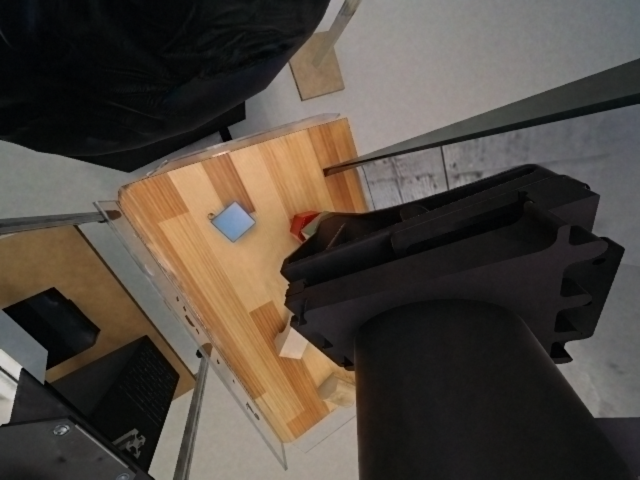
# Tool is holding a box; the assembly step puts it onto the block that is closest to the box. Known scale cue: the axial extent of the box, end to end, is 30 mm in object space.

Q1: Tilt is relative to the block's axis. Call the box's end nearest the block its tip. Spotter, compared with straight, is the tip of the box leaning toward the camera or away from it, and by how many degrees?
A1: Toward the camera, 10.1°

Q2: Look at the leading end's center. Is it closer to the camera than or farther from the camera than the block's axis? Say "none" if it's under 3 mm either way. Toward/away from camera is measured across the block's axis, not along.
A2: closer

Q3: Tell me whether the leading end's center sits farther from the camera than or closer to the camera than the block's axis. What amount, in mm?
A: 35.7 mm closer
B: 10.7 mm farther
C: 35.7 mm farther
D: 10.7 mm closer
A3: D

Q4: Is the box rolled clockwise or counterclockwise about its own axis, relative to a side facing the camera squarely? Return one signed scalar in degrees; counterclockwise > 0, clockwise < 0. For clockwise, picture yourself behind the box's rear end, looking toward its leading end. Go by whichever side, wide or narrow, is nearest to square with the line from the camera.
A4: -30.3
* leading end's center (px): (320, 232)
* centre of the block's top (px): (317, 231)
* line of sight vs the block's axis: 22.3°
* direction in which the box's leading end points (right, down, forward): [-0.51, -0.24, 0.83]

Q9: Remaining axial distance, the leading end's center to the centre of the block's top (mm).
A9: Hard to tell at this size: probably 20 to 43 mm. A closer look would settle it.
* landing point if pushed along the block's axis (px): (308, 228)
